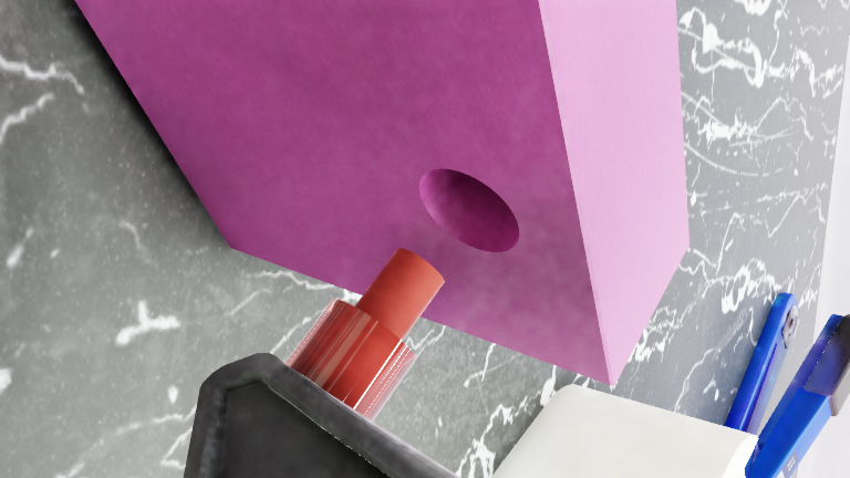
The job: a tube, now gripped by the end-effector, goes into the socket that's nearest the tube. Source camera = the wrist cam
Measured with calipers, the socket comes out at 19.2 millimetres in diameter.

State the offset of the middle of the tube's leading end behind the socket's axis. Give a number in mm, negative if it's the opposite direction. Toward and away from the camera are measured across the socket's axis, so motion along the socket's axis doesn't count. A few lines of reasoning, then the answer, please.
Leading end at (420, 265), socket at (468, 211)
Gap along the axis ≈ 15.1 mm
Pushed straight in, it lands at (469, 199)
Its miss has a component of 10.9 px toward the viewer
Scale that way ≈ 3.22 px/mm
Offset = 10.9 / 3.22 = 3.4 mm
So: -3.4
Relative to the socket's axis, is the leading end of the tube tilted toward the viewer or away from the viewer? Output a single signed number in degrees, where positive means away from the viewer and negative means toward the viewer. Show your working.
If it were straight, the tube would be seen about 63° from end-on
It's seen about 76° from end-on
Its back end leans 76 - 63 = 13° away from the viewer, so its leading end points toward the viewer
So: -13
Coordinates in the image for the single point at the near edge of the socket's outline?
(487, 185)
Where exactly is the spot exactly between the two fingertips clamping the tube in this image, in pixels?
(337, 390)
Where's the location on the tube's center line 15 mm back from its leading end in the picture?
(363, 344)
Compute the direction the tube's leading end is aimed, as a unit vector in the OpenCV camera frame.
[0.57, -0.78, 0.26]
